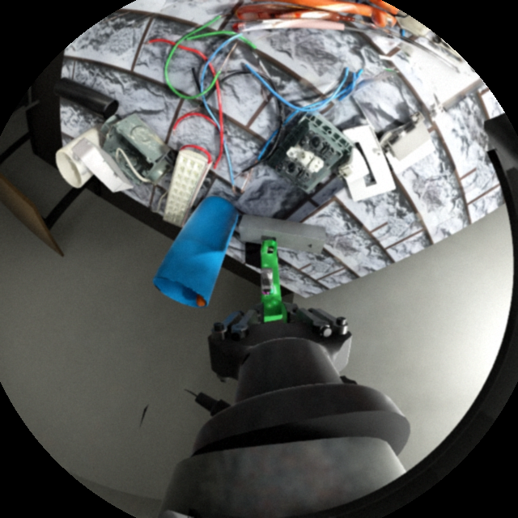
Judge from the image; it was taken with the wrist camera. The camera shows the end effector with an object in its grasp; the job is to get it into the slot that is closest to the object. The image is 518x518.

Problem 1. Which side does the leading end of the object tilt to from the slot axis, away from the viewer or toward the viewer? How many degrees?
16° away
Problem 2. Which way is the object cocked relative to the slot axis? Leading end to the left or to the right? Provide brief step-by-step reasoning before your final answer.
Leading end at (269, 242)
50 mm back along its center line: (269, 261)
If it were straight, that would be at (263, 266)
The difference has a component of 4.8 px to the right
At about 0.67 px/mm, that's 4.8 / 0.67 = 7.2 mm
Its tail end leans asin(7.2 / 50) = 8° that way, so its leading end points to the left
Answer: left
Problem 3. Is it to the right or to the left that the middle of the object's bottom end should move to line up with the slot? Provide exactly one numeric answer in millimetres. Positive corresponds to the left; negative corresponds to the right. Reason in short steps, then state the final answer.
Leading end at (269, 242), slot at (268, 238)
Gap along the axis ≈ 4.5 mm
Pushed straight in, it lands at (269, 240)
Its miss has a component of 1.9 px to the right
Scale that way ≈ 0.6 px/mm
Offset = 1.9 / 0.6 = 3.2 mm
Answer: 3.2
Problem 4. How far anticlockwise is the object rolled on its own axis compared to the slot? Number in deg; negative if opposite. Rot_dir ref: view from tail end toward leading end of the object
2
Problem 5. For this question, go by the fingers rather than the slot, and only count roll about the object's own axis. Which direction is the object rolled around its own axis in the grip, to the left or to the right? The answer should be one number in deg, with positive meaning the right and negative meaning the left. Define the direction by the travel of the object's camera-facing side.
1
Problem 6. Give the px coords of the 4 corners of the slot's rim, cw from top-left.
(260, 235), (276, 237), (275, 242), (260, 239)
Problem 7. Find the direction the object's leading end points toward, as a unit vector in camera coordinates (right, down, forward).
[0.03, -0.64, 0.77]
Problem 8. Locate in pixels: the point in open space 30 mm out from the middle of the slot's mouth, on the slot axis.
(264, 252)
